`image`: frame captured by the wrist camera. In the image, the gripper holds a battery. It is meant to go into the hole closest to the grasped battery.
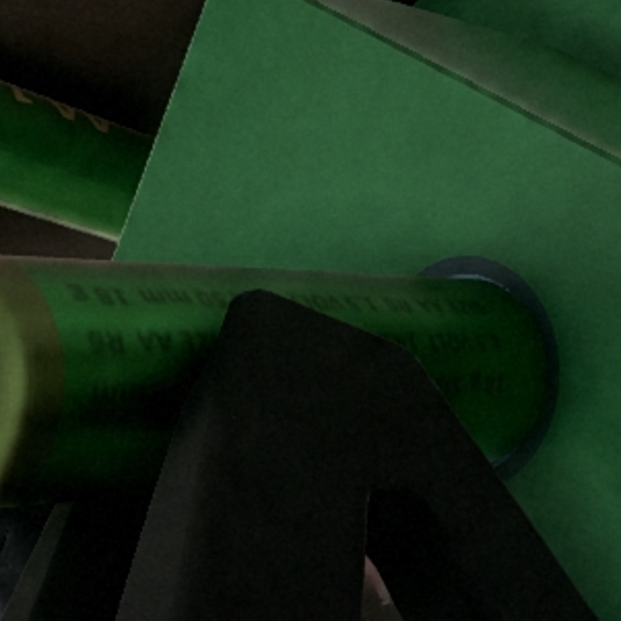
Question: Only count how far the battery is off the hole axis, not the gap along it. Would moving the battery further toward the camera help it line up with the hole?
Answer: No
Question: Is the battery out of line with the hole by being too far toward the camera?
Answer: Yes
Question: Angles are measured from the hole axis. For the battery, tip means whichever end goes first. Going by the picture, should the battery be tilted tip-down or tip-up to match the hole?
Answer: tip-down
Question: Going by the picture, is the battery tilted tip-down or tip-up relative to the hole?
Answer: tip-up
